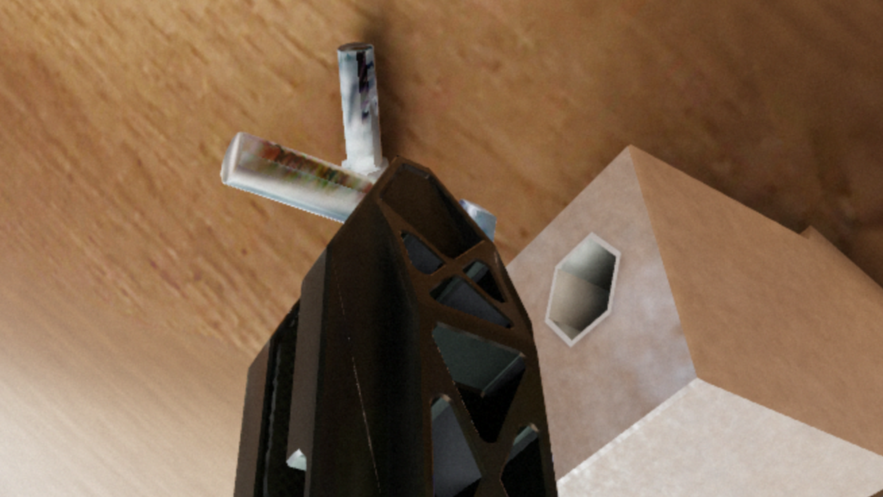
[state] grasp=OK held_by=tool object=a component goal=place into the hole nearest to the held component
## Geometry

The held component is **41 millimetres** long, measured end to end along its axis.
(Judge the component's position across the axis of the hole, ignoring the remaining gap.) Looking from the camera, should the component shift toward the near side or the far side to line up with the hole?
Near side

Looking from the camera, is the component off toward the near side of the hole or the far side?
Far side

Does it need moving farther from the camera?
No.

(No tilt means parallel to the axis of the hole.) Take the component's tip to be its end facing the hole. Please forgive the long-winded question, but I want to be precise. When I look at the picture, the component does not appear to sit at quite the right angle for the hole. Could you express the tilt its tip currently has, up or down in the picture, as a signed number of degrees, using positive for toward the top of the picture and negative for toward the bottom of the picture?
+4°

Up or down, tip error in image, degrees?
Up 4°

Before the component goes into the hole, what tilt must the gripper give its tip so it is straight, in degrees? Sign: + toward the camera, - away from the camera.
+5°

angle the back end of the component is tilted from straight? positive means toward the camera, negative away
+5°
